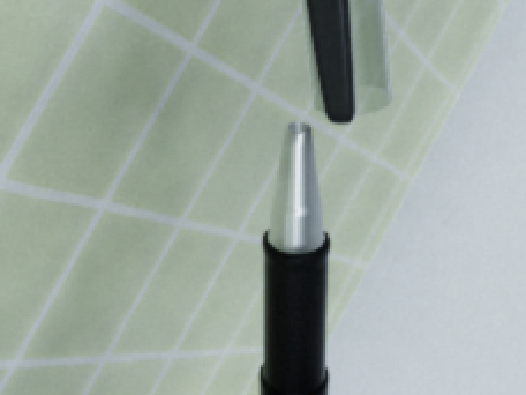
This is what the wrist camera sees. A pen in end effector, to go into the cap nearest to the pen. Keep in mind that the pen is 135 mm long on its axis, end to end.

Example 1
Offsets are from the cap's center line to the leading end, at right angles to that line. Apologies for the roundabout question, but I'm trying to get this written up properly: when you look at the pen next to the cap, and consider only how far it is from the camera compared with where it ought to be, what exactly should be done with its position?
Move it farther from the camera

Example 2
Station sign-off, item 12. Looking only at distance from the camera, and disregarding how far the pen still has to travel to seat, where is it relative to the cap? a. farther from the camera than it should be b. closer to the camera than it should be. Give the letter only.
b

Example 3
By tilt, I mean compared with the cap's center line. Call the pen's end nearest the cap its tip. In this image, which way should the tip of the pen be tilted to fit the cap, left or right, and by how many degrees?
Left, 8 degrees

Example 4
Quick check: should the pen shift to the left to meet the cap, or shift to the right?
It should shift to the right.

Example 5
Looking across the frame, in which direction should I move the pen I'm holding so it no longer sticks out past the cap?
To the right.
